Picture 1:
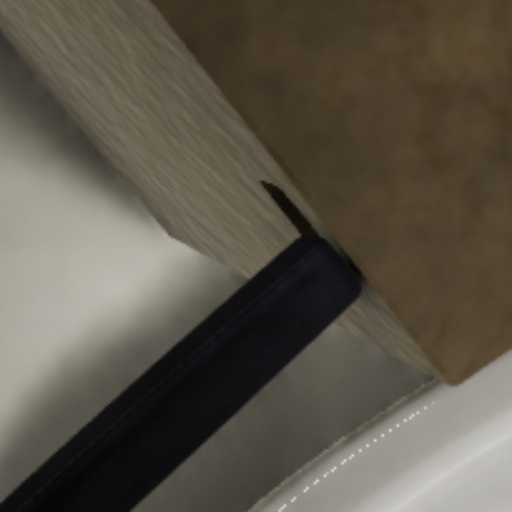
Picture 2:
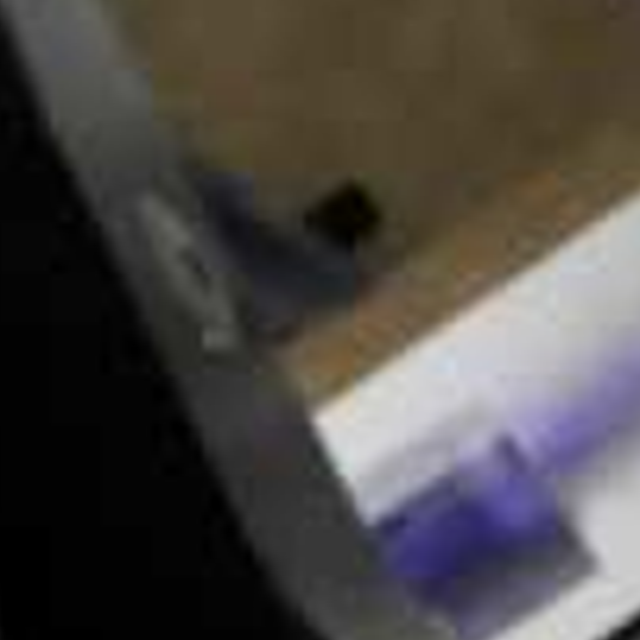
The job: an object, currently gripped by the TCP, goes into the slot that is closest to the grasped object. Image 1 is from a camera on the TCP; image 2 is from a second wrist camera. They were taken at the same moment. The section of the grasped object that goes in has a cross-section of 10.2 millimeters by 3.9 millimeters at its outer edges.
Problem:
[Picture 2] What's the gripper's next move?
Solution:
Swing the object's tail end 4 deg to the right and 4 deg toward the top of the picture, pivoting on its leading end. Twist it 15 deg anticlockwise, as seen from its tail end. Move the object 6.1 mm toward the top of the picture. Then slide it straight in.

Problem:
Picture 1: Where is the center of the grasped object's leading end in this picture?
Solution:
[341, 257]

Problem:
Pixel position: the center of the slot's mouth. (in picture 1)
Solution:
[301, 224]

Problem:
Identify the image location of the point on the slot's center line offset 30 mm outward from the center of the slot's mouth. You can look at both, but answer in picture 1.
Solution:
[61, 410]

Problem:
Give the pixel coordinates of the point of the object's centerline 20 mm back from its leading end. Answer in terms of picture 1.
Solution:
[183, 402]

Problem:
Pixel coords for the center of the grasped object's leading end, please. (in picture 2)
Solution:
[328, 299]

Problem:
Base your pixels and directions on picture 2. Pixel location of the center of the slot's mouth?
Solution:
[320, 235]

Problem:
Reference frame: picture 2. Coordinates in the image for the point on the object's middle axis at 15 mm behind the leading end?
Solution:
[276, 275]

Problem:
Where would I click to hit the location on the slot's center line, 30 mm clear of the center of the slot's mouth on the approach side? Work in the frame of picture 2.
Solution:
[233, 142]

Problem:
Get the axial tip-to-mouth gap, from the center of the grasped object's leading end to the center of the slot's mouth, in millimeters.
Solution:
0.4

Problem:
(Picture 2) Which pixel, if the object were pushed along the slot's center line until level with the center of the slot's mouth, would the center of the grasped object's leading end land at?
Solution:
[329, 300]

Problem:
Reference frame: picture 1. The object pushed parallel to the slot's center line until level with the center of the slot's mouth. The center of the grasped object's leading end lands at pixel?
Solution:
[344, 255]

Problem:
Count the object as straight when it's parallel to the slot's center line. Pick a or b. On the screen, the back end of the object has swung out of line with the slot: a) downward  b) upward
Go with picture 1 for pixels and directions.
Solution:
a

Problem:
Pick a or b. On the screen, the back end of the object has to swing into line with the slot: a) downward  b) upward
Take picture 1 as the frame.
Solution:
b
